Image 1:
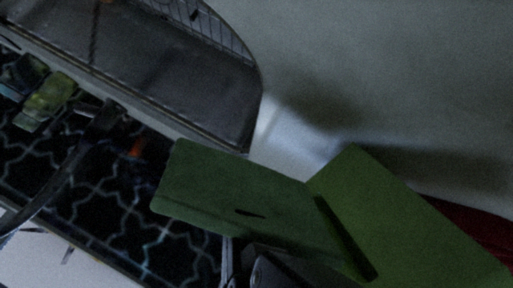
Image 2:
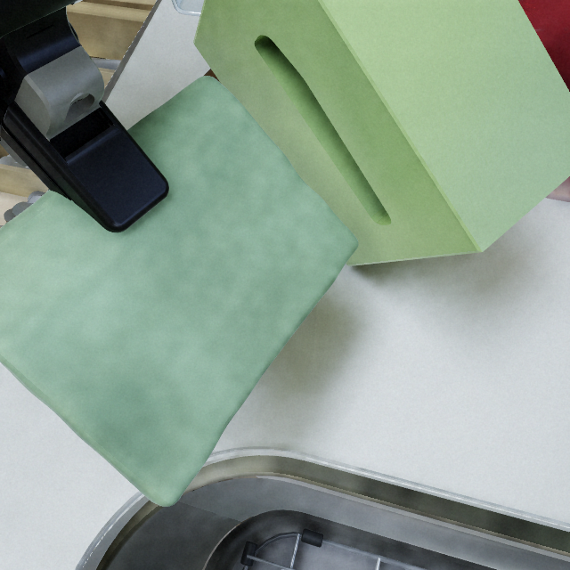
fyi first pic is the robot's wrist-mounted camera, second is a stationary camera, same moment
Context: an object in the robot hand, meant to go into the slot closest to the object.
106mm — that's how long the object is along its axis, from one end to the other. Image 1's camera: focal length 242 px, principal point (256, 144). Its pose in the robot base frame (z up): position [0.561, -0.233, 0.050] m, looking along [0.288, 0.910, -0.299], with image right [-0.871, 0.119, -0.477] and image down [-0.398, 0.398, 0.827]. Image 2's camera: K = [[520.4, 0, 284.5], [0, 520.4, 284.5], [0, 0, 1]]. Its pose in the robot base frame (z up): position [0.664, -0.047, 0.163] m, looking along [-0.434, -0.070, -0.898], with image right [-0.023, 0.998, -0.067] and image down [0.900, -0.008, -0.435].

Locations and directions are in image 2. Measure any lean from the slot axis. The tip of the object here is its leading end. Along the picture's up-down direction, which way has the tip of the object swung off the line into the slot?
Upward
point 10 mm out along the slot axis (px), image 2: (303, 147)
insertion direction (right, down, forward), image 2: [0.76, -0.60, 0.23]
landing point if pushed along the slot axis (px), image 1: (333, 231)
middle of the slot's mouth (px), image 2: (325, 132)
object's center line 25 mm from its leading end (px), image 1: (287, 210)
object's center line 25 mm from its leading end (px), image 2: (241, 205)
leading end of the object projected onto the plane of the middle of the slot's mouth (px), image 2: (324, 131)
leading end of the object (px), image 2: (283, 161)
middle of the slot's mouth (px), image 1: (333, 231)

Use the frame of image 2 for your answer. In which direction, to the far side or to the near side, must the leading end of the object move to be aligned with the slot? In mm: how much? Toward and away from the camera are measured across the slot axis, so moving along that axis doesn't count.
0.3 mm to the near side
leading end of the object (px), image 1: (319, 220)

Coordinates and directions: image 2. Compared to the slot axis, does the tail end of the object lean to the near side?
yes
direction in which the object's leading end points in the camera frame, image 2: [0.52, -0.68, 0.52]
